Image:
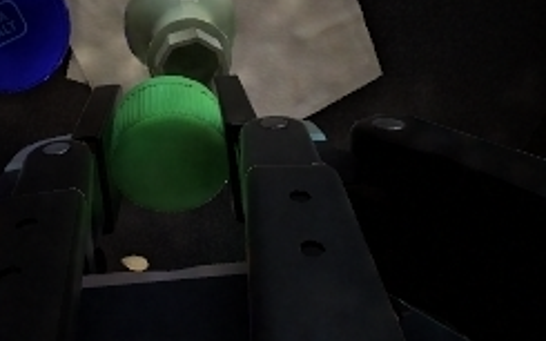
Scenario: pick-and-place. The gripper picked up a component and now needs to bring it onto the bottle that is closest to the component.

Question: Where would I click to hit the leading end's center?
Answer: (169, 124)
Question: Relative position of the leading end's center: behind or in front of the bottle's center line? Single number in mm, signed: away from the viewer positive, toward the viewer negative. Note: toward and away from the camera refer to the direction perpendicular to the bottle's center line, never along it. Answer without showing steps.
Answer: +4.3
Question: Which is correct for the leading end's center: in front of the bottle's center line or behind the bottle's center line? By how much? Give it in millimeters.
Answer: 4.3 mm behind
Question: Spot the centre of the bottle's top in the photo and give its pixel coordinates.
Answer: (192, 73)
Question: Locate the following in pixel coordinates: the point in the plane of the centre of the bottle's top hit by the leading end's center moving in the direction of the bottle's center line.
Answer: (167, 90)
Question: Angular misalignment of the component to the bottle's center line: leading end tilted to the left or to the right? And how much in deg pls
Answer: 0 degrees
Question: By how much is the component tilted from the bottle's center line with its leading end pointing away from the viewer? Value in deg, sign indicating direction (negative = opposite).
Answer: -9
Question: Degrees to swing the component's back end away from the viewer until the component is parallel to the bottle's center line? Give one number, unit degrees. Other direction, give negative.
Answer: -9
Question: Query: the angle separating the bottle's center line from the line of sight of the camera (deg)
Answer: 18
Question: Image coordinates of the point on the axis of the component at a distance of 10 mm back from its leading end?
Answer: (170, 150)
